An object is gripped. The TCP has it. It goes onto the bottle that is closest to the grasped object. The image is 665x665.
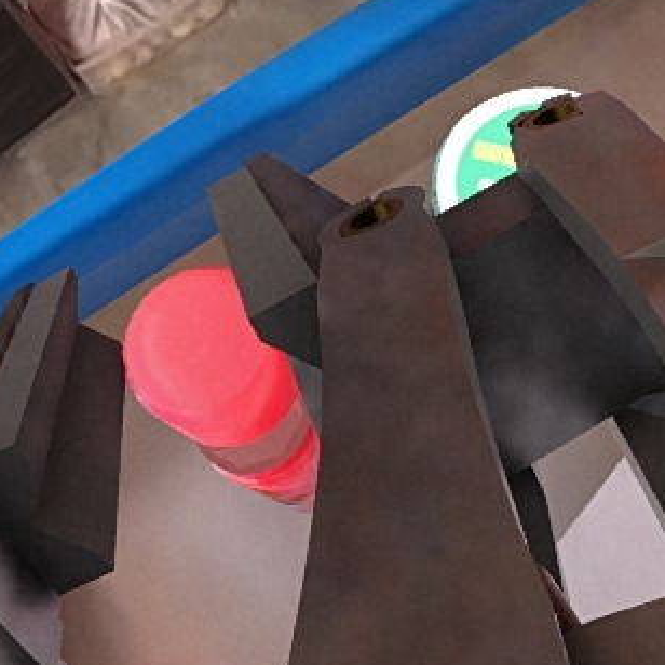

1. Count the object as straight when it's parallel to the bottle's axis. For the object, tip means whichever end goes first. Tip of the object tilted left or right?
Left

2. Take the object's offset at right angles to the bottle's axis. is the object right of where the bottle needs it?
yes

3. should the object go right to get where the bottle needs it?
no

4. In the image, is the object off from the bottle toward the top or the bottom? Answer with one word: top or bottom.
top
